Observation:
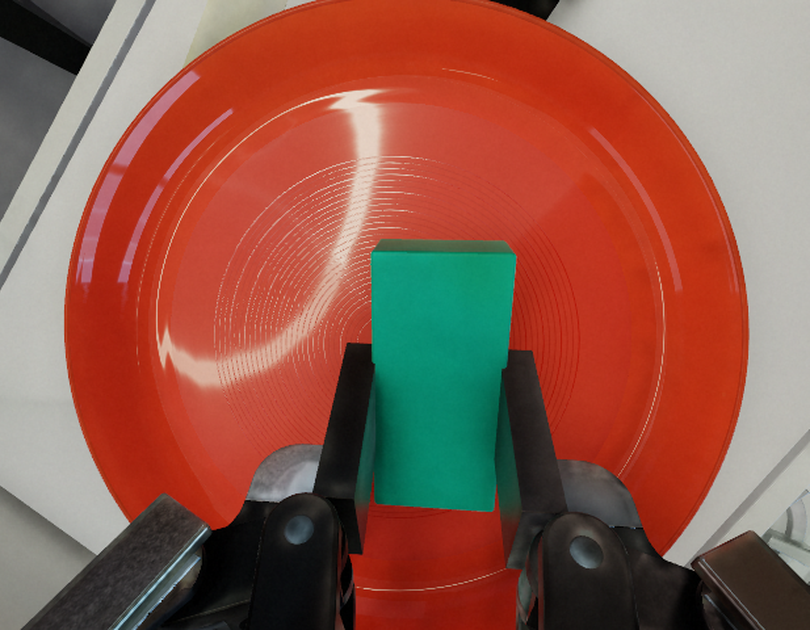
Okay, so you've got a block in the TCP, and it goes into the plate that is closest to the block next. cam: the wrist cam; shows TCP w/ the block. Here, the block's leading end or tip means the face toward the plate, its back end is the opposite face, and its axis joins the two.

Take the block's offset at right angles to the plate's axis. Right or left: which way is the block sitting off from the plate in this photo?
right
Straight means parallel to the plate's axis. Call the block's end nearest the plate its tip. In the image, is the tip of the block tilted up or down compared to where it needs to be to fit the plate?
up
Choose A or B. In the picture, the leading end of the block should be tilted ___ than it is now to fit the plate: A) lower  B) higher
A
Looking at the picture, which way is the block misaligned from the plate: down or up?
Up
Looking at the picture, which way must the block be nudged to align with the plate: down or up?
Down
